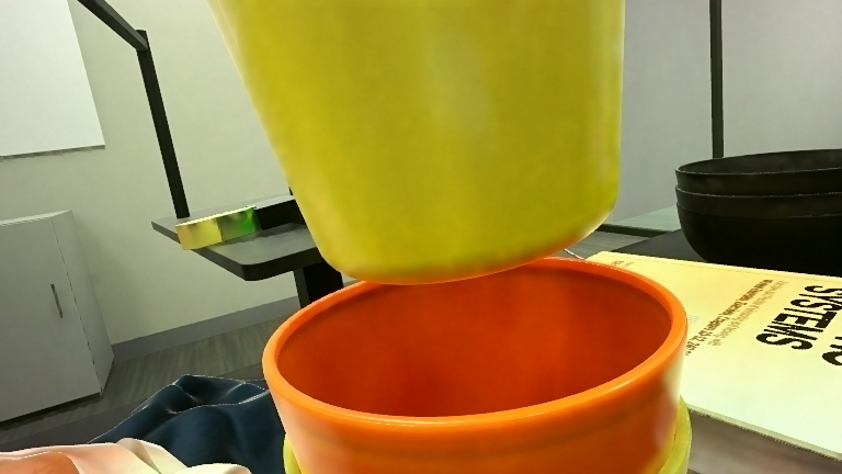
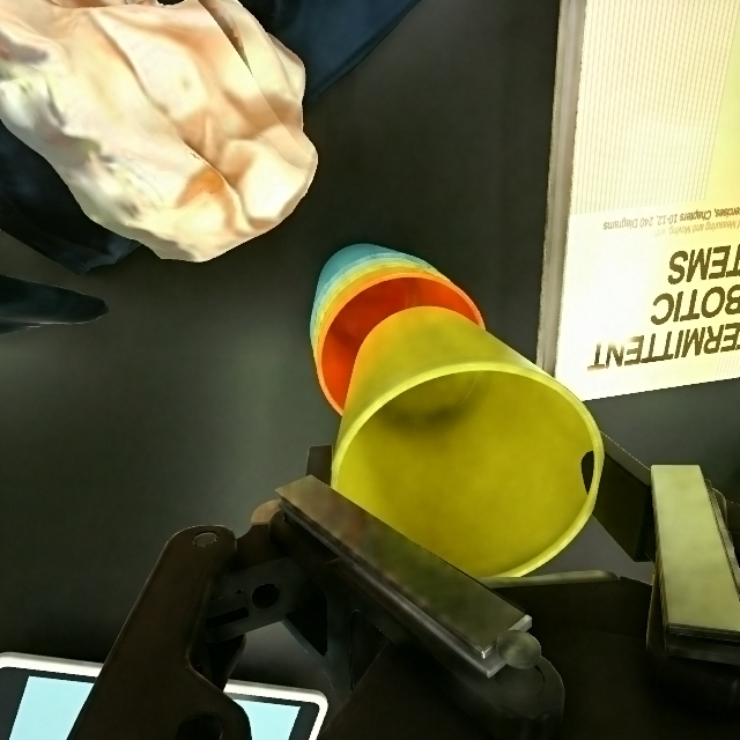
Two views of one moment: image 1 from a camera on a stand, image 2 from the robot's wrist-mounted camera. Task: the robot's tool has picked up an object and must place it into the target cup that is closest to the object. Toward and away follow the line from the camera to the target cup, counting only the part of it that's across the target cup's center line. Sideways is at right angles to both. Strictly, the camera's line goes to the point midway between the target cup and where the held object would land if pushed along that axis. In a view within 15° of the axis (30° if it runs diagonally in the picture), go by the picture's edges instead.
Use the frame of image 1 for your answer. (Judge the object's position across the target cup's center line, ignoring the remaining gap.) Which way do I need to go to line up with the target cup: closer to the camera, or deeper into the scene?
Closer to the camera.
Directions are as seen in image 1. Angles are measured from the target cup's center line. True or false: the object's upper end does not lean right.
true
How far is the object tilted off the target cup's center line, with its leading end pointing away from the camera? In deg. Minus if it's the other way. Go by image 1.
4
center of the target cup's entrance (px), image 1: (463, 308)
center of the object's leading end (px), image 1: (467, 237)
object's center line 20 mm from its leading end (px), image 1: (447, 137)
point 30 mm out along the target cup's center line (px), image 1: (444, 156)
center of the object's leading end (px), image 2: (421, 367)
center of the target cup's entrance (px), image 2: (404, 358)
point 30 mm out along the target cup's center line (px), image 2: (421, 387)
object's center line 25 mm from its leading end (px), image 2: (431, 394)
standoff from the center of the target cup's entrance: 13.5 mm
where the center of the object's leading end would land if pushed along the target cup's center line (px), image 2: (413, 355)
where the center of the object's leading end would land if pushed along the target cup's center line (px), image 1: (475, 300)
